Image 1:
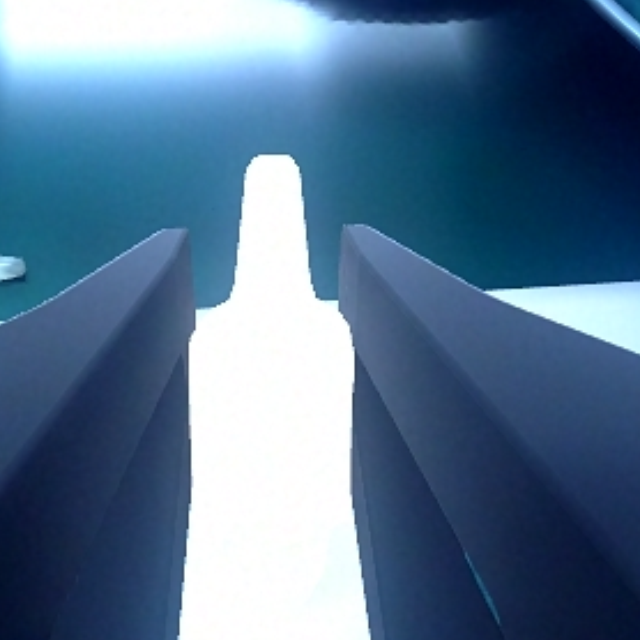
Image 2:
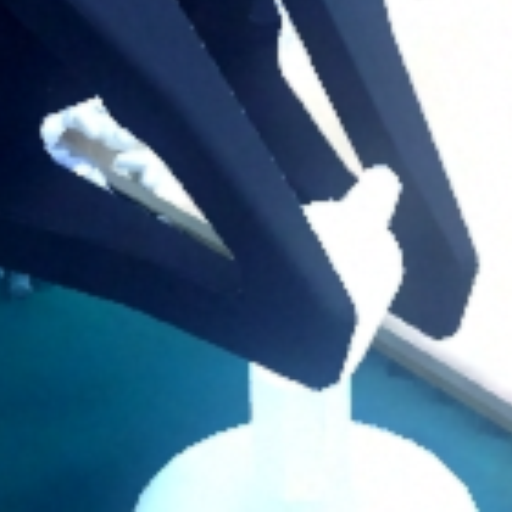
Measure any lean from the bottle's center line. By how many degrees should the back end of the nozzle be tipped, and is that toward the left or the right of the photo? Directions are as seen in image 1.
2.5°, toward the right.

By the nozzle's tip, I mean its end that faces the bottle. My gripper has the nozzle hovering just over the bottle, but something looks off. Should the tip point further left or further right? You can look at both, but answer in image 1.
Further left.

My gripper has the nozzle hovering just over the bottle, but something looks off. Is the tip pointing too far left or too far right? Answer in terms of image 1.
Too far right.

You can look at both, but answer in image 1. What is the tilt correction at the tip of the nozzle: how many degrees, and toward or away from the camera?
30.7° away from the camera

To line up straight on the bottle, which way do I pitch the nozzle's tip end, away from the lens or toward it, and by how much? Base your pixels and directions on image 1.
Away from the lens, 30.7°
